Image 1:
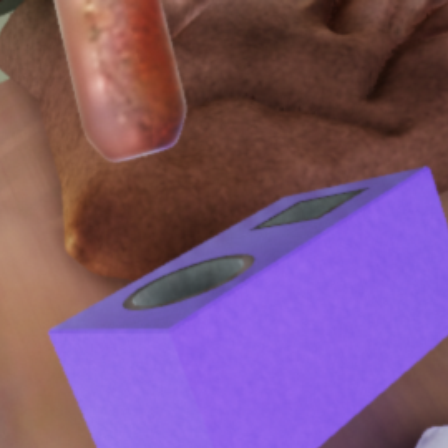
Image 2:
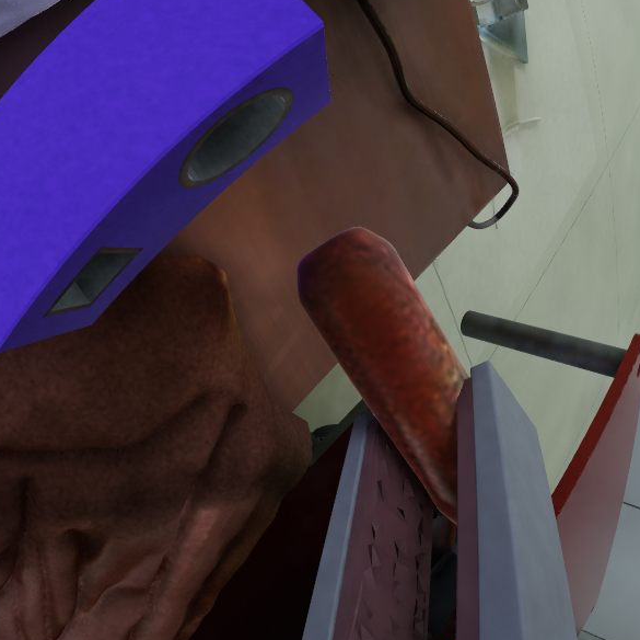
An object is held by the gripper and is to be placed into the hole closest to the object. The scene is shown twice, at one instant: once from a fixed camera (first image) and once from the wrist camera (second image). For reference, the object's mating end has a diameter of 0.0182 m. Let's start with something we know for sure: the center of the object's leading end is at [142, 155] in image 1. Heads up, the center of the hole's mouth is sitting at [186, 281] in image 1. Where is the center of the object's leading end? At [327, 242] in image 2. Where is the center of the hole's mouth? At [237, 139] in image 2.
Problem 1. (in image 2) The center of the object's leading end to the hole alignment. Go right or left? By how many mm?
Left, 0.4 mm

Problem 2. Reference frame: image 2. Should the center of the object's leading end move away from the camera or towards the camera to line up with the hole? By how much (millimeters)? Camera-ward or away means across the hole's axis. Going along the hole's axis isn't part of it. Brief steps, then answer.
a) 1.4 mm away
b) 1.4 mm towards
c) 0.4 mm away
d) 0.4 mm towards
Image 2: leading end at [327, 242], hole at [237, 139]
Image 1: leading end at [142, 155], hole at [186, 281]
Let g be the gap along the axis, d the offset away from image 2's camera, and s the offset to the right in image 2
s ≈ 0.4 mm
In image 2 it looks 22.5 mm out along the axis: 0.94 g + 0.34 d = 22.5
In image 1 it looks 0.6 mm across the axis (right is positive): -0.63 d - 0.78 s = 0.6
Solving: g = 24.5 mm, d = -1.4 mm
Answer: a
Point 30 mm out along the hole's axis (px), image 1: [128, 127]
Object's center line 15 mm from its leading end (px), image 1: [123, 70]
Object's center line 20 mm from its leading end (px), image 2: [388, 344]
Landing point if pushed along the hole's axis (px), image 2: [237, 135]
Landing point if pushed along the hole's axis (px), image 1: [190, 281]

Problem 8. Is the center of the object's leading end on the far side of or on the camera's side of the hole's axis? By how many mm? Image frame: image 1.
Camera's side, 1.5 mm

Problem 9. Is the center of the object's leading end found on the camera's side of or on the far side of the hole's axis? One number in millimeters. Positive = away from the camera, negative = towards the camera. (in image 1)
-1.5
